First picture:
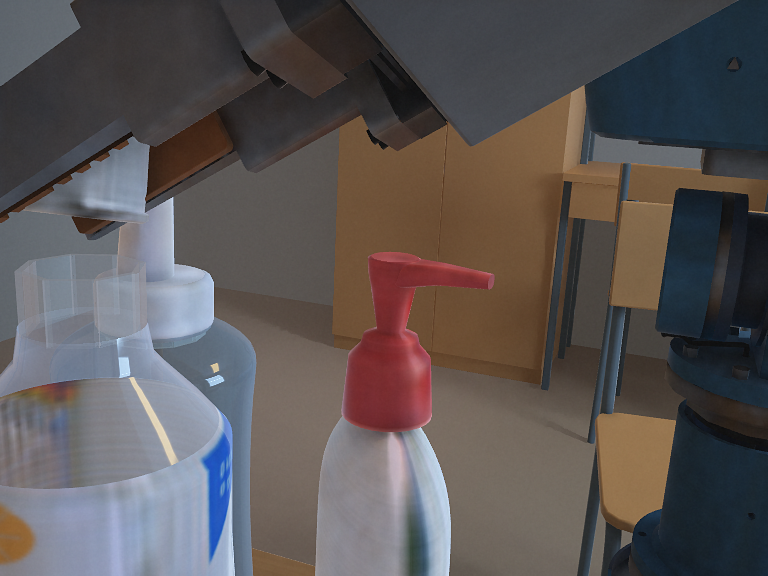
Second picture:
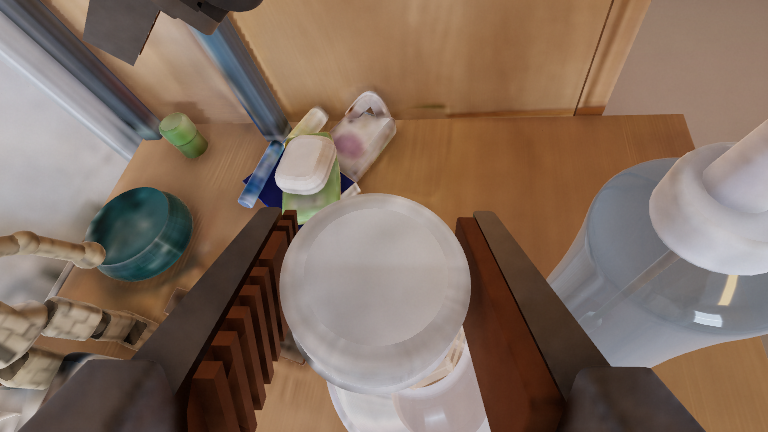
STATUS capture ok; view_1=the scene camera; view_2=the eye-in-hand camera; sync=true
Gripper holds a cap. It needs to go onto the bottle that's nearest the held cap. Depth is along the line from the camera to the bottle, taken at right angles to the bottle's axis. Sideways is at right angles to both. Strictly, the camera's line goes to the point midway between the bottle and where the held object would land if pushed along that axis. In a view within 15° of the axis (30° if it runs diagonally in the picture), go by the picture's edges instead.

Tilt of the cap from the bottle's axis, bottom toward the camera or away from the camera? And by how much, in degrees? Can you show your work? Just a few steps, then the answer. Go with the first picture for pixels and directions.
Bottom at [65, 214]
10 mm back along its center line: [70, 162]
If it were straight, that would be at [62, 161]
The difference has a component of 0.9 px away from the camera
At about 0.57 px/mm, that's 0.9 / 0.57 = 1.6 mm
Its top leans asin(1.6 / 10) = 9° that way, so its bottom points toward the camera
So: toward, 9 deg

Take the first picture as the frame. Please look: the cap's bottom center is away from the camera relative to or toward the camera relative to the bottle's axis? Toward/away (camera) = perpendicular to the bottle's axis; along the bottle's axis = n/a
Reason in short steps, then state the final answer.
The first picture: bottom at [65, 214], bottle at [82, 266]
The second picture: bottom at [374, 303], bottle at [405, 318]
Let g be the gap along the axis, d the offset away from the first picture's camera, and s the offset to the right in the first picture
s ≈ -2.6 mm
In the first picture it looks 10.0 mm out along the axis: 0.97 g + 0.23 d = 10.0
In the second picture it looks -3.7 mm across the axis (right is positive): 0.99 d + 0.17 s = -3.7
Solving: g = 11.1 mm, d = -3.3 mm
So: toward

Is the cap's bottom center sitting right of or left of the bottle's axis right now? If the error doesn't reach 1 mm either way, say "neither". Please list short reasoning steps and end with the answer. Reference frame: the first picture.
Bottom at [65, 214], bottle at [82, 266]
Gap along the axis ≈ 11.1 mm
Pushed straight on, it lands at [68, 271]
Its miss has a component of 14.4 px left
Scale that way ≈ 5.46 px/mm
Offset = 14.4 / 5.46 = 2.6 mm
So: left
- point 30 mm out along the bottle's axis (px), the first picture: [75, 112]
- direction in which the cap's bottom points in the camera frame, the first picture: [-0.12, 0.99, 0.05]
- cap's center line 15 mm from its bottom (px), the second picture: [376, 275]
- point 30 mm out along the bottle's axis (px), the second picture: [377, 263]
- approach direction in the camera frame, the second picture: [0.18, 0.49, 0.85]
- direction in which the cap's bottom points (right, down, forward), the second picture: [-0.03, 0.48, 0.88]
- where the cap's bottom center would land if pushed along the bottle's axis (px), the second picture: [385, 318]

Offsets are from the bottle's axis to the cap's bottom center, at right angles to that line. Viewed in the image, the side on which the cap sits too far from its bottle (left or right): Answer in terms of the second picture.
Left

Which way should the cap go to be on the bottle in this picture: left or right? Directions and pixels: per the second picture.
right
